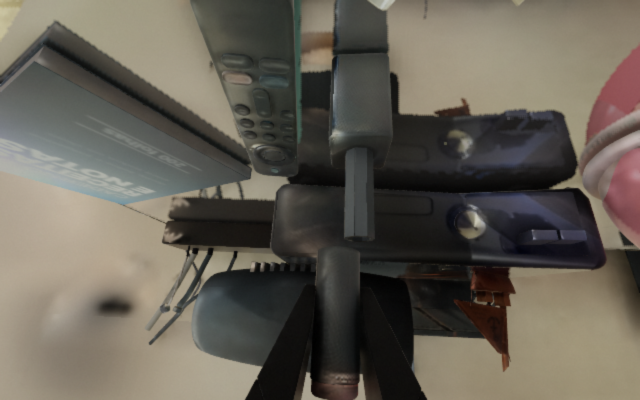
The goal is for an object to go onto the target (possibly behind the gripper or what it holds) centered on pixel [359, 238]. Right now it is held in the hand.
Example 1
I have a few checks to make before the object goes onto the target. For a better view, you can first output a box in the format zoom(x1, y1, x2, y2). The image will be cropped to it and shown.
zoom(270, 200, 470, 400)
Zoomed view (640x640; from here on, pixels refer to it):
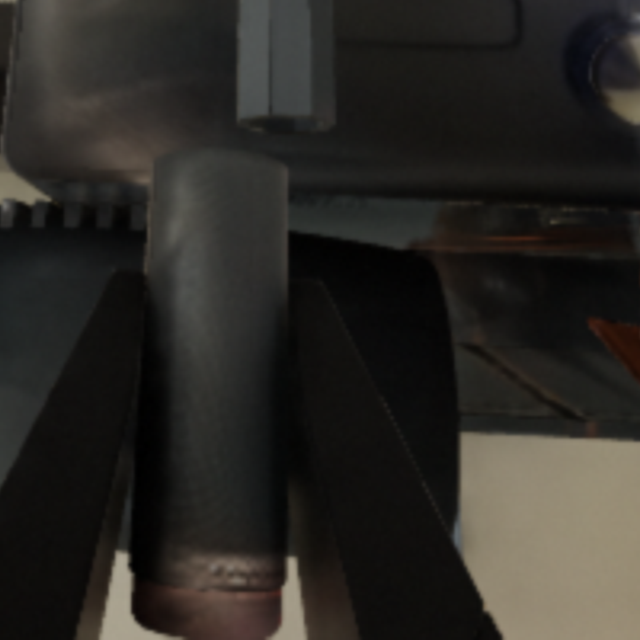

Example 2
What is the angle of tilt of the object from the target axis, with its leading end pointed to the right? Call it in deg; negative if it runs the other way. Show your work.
Leading end at (218,169)
30 mm back along its center line: (211,436)
If it were straight, that would be at (212,433)
The difference has a component of 0.7 px to the right
At about 8.94 px/mm, that's 0.7 / 8.94 = 0.1 mm
Its back end leans asin(0.1 / 30) = 0° that way
Answer: 0

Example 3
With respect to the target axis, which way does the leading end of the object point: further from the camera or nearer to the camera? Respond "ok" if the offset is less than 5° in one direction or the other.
Further

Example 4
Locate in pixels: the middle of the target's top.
(285,124)

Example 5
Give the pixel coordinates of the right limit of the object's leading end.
(287,171)

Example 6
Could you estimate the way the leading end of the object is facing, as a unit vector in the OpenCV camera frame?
[0.06, -0.88, 0.47]

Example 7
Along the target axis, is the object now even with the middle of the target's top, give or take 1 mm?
No

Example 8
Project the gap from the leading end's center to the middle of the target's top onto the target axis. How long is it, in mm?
6.4 mm

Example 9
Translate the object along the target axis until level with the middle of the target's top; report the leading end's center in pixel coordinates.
(220,119)

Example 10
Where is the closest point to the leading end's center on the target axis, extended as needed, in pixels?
(285,174)
